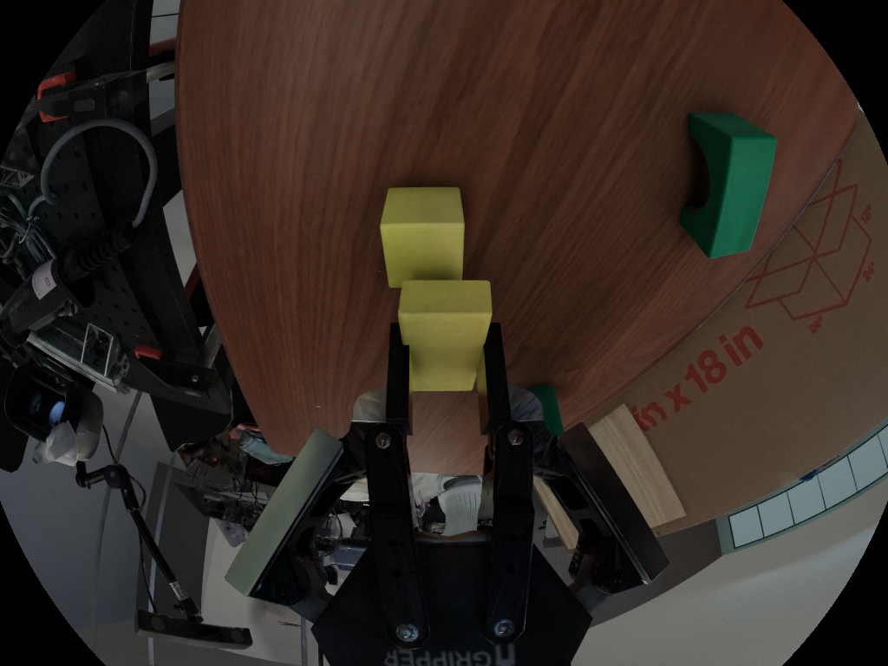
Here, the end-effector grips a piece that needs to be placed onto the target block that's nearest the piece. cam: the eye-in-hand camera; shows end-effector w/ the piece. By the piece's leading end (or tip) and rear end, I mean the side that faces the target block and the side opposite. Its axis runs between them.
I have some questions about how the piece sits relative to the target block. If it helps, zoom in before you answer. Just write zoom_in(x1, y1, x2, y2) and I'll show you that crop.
zoom_in(320, 150, 580, 410)
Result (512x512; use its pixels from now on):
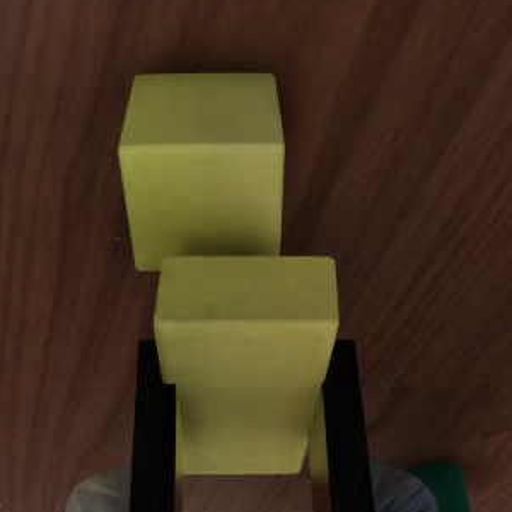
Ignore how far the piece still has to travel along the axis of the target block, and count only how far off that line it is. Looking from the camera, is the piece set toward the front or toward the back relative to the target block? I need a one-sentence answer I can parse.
It is set toward the back.
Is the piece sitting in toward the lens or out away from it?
out
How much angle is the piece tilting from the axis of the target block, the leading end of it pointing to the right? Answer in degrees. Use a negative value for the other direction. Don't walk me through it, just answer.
0
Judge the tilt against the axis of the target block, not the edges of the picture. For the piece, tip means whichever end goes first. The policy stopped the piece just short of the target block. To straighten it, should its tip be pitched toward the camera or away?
Its tip should be pitched away from the camera.
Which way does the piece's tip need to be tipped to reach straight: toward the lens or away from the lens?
Away from the lens, by 7°.
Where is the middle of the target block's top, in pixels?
[204, 214]
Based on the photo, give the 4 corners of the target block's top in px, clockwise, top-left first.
[115, 147], [289, 145], [279, 272], [133, 274]
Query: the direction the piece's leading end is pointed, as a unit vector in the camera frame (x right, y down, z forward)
[-0.02, -0.85, 0.53]
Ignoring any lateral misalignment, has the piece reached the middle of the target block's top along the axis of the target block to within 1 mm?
No
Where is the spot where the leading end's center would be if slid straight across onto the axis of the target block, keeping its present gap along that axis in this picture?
[203, 246]
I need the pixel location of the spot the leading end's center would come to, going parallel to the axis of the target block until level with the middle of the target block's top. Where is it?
[242, 319]
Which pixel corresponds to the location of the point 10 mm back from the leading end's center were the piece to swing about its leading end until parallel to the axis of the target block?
[245, 391]
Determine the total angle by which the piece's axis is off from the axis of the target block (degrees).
7
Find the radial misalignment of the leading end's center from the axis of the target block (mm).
29
